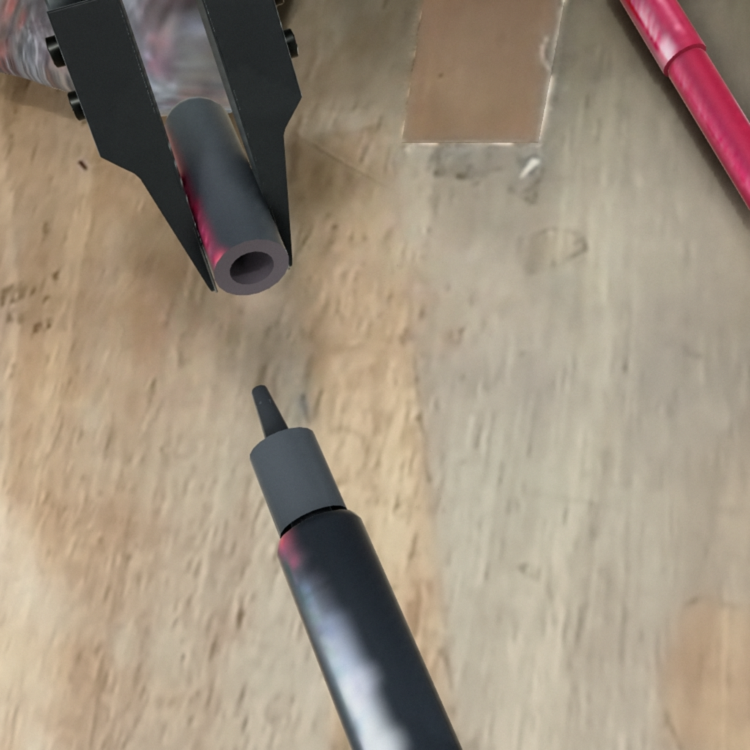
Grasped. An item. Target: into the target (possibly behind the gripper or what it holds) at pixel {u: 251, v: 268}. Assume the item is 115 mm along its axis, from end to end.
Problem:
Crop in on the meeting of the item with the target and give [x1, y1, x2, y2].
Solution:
[100, 170, 440, 510]
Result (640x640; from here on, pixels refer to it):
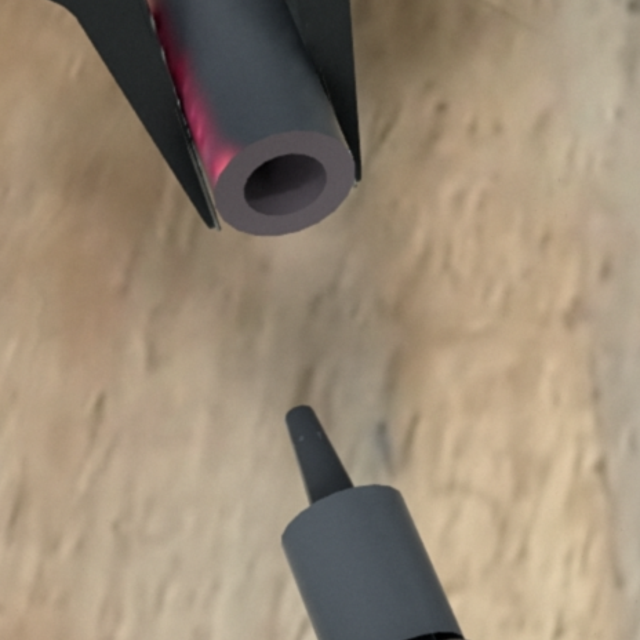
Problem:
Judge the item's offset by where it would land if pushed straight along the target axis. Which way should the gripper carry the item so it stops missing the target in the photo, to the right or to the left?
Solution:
It should carry it to the right.
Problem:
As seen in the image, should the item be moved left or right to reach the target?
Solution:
Right
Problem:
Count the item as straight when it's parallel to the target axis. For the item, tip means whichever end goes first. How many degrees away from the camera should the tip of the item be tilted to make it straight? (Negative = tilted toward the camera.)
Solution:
4°
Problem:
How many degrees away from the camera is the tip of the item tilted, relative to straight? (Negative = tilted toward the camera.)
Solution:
-4°
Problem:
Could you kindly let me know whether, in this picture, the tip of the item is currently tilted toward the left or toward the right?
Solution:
The tip is tilted toward the left.
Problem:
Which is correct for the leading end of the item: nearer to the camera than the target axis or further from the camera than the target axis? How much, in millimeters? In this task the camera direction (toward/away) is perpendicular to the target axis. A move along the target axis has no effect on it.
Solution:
2.6 mm nearer
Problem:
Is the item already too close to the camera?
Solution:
Yes
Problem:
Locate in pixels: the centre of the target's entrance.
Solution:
(285, 185)
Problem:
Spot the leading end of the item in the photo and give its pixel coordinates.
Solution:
(297, 412)
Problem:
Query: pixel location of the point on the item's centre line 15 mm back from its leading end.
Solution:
(353, 546)
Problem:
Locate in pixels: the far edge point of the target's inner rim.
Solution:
(294, 212)
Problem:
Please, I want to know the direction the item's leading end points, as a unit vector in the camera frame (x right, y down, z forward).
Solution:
[-0.39, -0.79, 0.47]
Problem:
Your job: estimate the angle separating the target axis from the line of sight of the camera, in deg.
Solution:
47
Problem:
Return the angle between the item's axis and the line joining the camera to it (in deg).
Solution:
59
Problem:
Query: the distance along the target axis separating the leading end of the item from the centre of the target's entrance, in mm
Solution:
29.7
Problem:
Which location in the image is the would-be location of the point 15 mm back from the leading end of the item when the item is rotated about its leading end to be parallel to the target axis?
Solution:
(344, 544)
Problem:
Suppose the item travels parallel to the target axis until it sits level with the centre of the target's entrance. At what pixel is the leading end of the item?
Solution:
(219, 190)
